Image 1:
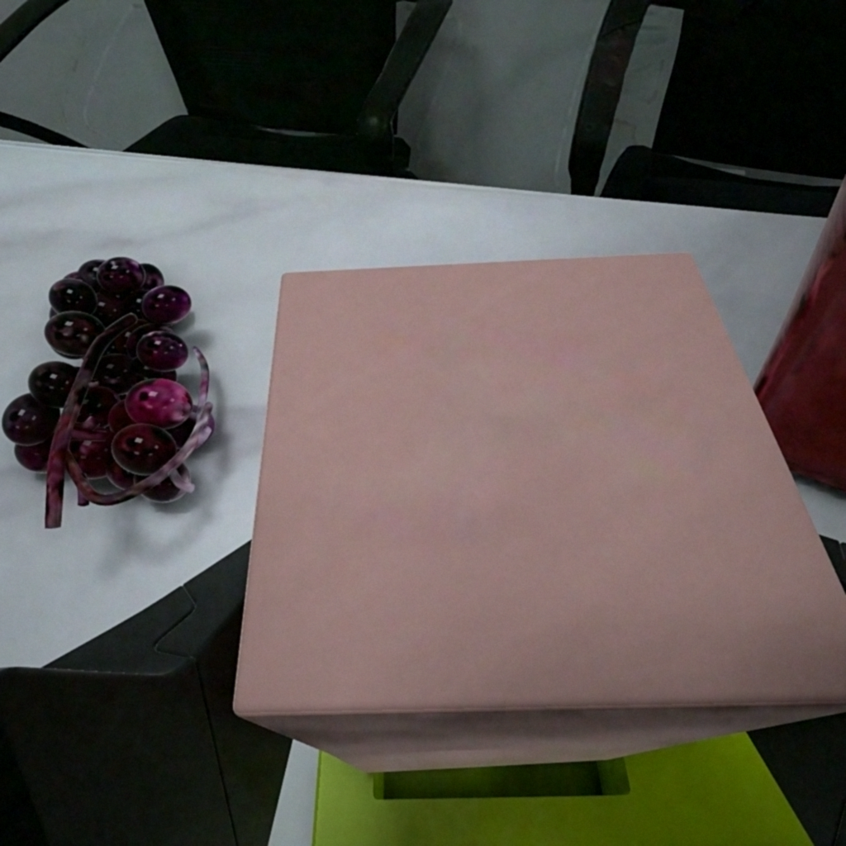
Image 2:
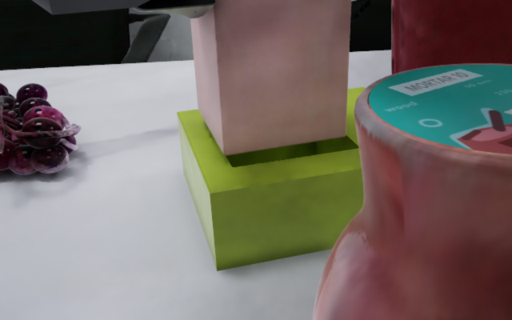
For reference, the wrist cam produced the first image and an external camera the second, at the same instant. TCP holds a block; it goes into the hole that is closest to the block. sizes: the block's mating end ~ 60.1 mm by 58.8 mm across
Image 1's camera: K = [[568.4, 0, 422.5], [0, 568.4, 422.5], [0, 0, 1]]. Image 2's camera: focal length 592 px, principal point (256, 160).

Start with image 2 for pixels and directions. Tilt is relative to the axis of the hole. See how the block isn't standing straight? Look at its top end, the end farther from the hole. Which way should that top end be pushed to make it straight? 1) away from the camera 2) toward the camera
1
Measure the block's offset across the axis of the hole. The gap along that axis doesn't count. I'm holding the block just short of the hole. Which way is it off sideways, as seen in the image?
Left.
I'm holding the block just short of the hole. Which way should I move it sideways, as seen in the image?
Right.
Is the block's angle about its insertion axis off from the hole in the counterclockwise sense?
Yes.
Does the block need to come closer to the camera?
Yes.
